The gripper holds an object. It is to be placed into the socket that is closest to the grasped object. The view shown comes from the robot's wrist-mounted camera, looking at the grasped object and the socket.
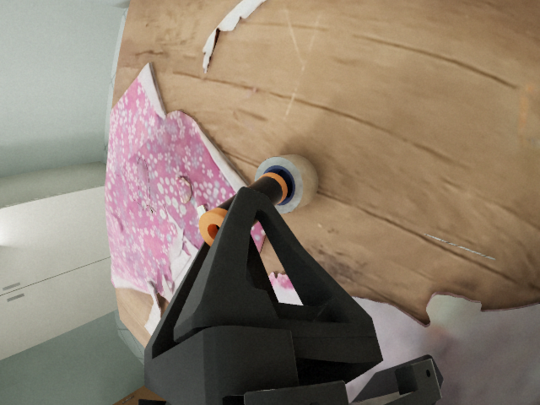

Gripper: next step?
Swing the object's rear end 12° up in the image and 4° farther from the camera, pivoting on its leading end. Move the object 1.5 mm closer to the camera. Then slide it straight in.
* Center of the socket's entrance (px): (277,185)
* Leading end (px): (272,187)
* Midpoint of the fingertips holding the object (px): (241,204)
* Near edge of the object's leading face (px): (286,183)
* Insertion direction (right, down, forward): [0.56, -0.20, 0.81]
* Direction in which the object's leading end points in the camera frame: [0.43, -0.37, 0.82]
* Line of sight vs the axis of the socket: 34°
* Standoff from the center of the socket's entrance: 3.0 mm
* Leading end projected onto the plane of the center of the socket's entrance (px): (275,187)
